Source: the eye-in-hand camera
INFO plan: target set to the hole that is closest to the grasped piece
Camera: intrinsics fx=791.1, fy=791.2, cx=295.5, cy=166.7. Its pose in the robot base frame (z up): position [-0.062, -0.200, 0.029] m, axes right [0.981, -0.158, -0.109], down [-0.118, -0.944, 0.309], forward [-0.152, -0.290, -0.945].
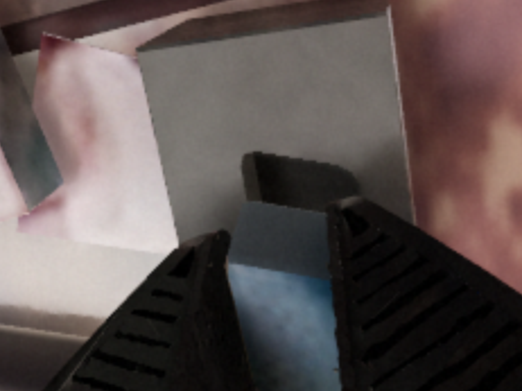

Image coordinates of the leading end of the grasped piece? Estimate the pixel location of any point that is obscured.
(303, 263)
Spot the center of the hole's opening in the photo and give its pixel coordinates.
(311, 230)
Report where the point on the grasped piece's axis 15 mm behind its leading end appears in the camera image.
(294, 334)
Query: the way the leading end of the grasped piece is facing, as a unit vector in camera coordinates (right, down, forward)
[0.08, -0.41, 0.91]
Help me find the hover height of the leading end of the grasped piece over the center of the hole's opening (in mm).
11 mm
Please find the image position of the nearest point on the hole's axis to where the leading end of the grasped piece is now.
(303, 263)
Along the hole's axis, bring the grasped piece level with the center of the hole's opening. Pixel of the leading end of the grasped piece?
(311, 230)
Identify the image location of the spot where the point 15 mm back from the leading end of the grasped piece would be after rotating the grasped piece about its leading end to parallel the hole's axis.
(290, 320)
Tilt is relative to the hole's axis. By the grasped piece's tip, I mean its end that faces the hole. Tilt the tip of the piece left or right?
Right
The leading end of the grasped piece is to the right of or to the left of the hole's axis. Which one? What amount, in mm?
0 mm
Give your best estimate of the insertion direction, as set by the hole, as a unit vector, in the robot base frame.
[0.00, 0.00, -1.00]
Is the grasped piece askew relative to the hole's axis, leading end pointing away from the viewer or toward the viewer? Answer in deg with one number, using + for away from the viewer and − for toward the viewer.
-6
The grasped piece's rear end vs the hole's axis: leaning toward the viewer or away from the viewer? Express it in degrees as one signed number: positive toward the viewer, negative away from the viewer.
-6
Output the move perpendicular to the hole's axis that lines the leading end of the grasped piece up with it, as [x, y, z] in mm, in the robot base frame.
[0.0, 0.0, 0.0]
